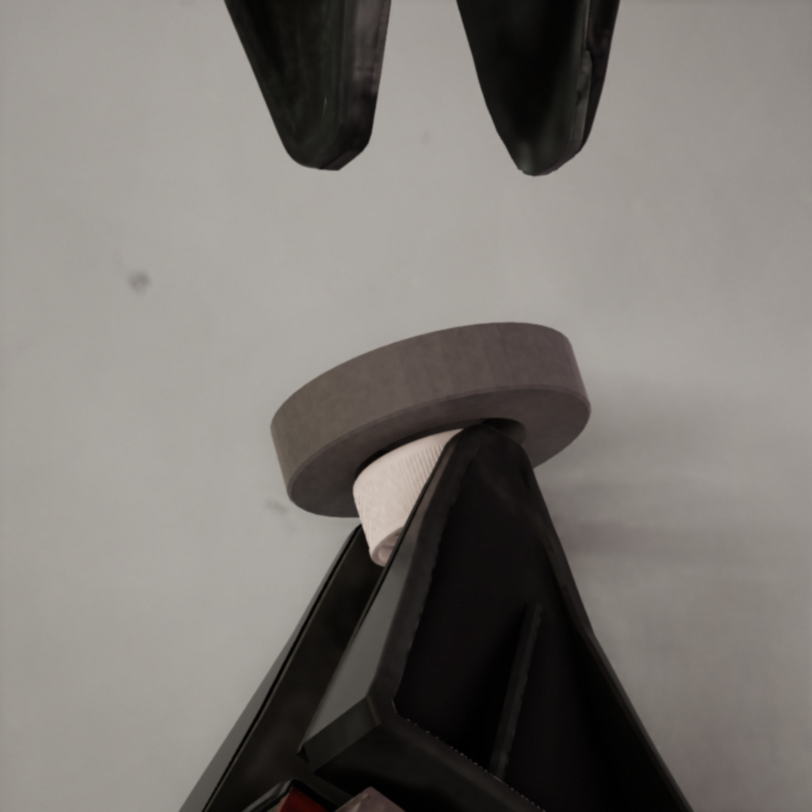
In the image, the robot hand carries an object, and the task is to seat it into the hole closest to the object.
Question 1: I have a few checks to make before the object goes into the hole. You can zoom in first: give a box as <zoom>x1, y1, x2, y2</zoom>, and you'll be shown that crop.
<zoom>240, 260, 590, 610</zoom>
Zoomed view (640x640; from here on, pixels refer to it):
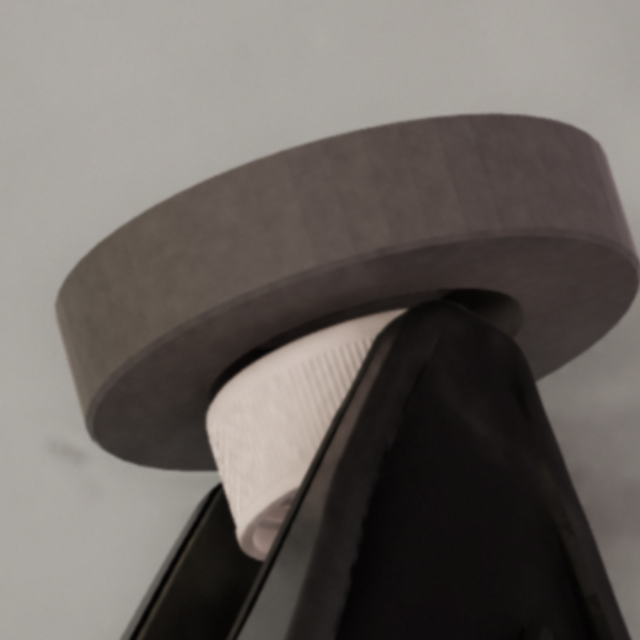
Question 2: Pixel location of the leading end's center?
(344, 368)
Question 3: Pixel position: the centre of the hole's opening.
(366, 358)
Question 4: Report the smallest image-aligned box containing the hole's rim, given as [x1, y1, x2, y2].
[208, 288, 524, 424]
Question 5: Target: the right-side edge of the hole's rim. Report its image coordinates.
(524, 311)
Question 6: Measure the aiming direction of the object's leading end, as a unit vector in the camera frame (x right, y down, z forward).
[-0.30, -0.89, 0.34]
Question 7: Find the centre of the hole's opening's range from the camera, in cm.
51.4 cm
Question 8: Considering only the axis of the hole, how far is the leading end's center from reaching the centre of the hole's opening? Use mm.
2 mm
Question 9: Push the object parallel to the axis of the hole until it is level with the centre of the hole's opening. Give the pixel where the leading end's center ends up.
(339, 350)
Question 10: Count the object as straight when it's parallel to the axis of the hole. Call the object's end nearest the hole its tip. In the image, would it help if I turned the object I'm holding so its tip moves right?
Yes
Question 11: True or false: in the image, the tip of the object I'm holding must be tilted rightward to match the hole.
True
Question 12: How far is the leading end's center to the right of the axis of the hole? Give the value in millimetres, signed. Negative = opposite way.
-2
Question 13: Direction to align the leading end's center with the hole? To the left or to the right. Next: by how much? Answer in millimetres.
Right, 2 mm
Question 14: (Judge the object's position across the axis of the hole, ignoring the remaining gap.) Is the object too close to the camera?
Yes.
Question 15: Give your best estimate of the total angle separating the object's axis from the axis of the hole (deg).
2°
